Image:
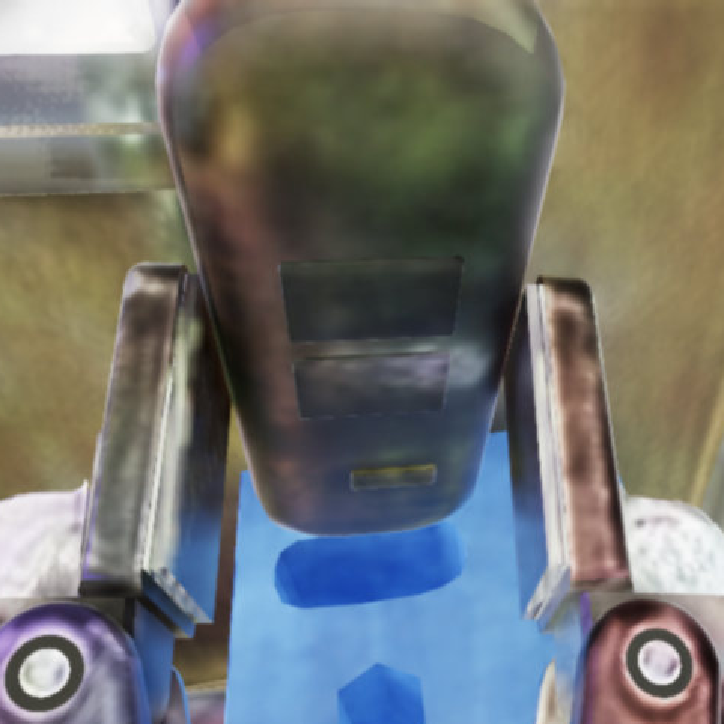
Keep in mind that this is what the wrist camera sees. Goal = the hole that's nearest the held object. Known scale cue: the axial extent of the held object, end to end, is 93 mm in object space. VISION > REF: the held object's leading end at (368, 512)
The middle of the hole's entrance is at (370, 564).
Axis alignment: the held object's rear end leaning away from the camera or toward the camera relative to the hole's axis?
toward
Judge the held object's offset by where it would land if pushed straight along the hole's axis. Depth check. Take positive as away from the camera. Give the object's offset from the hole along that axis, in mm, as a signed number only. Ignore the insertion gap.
-9
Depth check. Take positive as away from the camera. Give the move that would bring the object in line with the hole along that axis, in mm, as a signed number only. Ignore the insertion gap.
+9
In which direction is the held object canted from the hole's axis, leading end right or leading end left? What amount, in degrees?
6 degrees left
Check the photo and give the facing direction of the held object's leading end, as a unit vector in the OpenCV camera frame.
[-0.09, 0.54, 0.84]
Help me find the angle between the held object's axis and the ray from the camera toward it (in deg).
27
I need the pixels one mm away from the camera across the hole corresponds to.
4.0
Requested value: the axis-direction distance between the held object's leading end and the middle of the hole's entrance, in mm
29
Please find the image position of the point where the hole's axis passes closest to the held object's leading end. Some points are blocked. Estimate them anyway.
(345, 476)
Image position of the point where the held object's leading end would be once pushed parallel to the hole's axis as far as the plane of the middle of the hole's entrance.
(391, 598)
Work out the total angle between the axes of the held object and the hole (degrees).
14
